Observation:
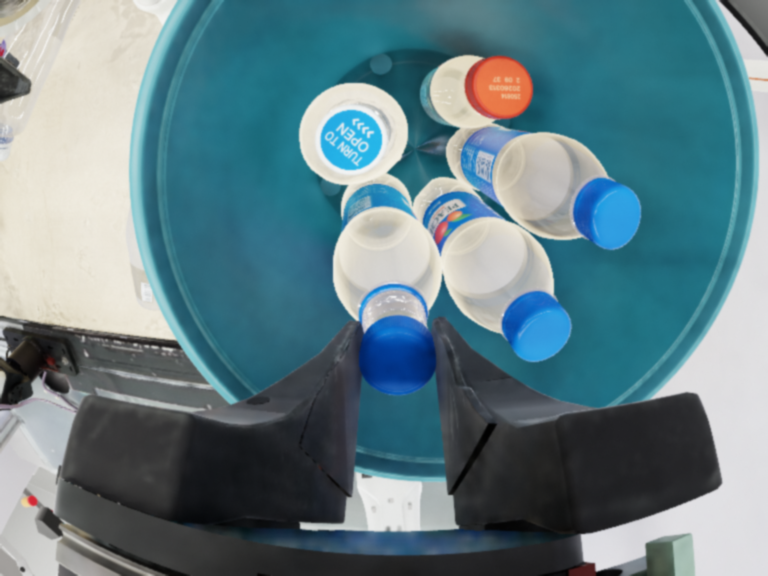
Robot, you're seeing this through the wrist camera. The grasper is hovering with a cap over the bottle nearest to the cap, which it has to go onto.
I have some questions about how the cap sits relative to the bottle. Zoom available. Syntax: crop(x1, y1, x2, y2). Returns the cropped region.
crop(330, 270, 460, 400)
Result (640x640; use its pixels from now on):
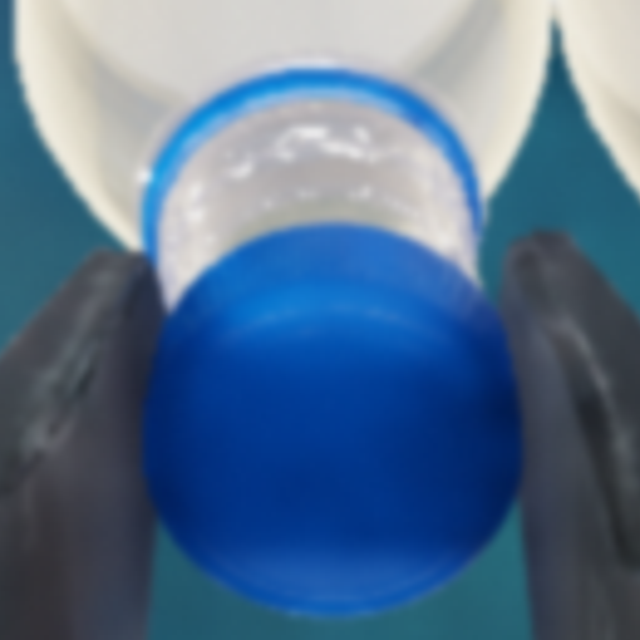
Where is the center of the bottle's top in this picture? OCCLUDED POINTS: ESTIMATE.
[325, 311]
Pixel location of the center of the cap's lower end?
[333, 391]
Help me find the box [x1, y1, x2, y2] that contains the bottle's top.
[176, 182, 471, 428]
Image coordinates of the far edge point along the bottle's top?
[343, 426]
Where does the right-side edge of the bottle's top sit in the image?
[473, 288]
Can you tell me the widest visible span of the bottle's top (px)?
297 px
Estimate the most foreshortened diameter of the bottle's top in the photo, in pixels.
242 px
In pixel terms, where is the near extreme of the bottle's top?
[306, 184]
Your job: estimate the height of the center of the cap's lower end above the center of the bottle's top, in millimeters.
4.1 mm
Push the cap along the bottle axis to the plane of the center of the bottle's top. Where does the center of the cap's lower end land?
[328, 362]
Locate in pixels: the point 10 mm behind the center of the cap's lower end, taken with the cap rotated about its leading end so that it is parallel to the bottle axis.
[344, 468]
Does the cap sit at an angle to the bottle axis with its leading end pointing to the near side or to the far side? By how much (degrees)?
far side, 11°
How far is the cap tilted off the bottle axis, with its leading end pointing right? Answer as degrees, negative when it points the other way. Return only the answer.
4
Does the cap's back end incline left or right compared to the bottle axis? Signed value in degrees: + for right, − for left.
-4
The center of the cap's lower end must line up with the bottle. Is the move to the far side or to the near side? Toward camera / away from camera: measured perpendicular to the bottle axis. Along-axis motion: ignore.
near side
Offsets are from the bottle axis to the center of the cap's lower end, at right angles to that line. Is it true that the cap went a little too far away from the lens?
Yes
